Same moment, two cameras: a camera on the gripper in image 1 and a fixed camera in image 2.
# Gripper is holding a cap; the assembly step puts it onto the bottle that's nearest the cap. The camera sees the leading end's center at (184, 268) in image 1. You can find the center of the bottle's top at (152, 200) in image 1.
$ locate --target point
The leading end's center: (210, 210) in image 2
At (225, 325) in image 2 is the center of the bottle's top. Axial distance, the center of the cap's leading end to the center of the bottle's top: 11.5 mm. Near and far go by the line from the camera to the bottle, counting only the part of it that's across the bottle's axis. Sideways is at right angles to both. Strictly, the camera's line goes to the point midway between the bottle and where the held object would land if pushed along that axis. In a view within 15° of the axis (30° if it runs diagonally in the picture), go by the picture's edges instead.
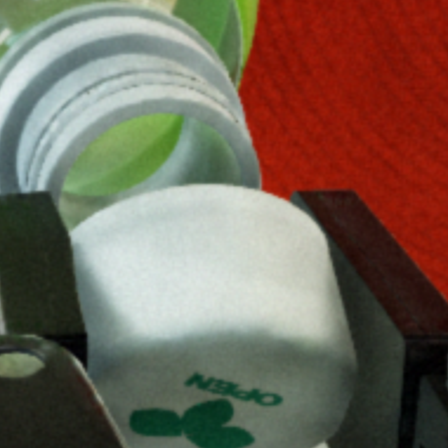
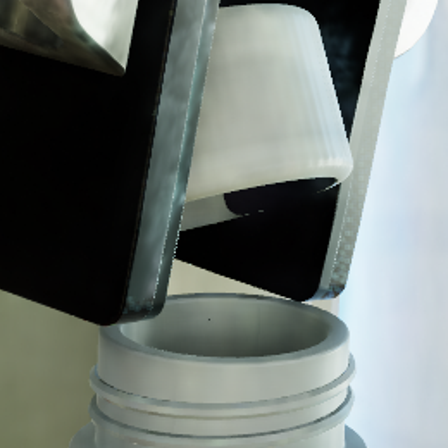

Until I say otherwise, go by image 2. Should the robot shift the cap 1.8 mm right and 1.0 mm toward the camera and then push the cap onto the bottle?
No. Tilt the cap's tail end 15° right and 19° toward the camera, pivoting on its leading end. Then make that move, and push it straight on.
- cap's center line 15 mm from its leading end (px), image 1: (206, 392)
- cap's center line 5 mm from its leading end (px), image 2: (198, 162)
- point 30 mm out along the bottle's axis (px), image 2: (234, 27)
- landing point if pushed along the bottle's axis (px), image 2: (207, 321)
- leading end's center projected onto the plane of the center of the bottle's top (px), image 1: (152, 217)
